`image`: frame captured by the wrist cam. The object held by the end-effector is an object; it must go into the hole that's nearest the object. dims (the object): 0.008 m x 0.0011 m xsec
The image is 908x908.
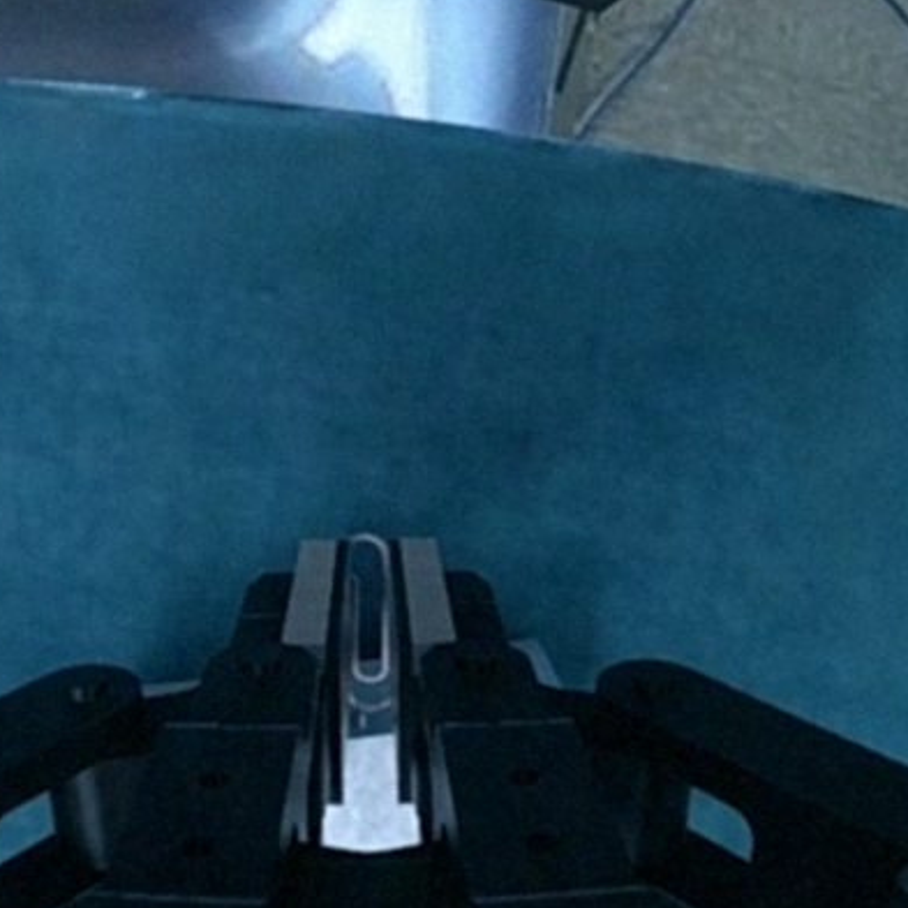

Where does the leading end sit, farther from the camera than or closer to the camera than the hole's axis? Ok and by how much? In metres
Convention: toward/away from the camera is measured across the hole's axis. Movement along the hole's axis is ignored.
Closer, 0.0022 m

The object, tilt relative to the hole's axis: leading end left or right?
Left

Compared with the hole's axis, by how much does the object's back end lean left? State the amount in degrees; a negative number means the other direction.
-6

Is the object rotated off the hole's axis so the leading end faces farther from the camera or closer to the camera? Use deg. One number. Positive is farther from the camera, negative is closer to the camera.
-1

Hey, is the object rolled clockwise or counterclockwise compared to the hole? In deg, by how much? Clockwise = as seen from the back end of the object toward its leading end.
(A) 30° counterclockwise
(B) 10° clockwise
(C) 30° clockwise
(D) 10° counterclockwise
B
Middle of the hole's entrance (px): (322, 724)
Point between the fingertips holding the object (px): (369, 621)
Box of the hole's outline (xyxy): [279, 711, 366, 738]
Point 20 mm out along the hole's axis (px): (305, 605)
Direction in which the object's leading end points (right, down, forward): [0.01, 0.98, 0.18]
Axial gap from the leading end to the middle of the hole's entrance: 0.0023 m
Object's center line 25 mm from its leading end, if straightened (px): (351, 556)
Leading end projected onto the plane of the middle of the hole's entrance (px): (372, 724)
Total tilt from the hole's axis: 6°
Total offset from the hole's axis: 0.0079 m
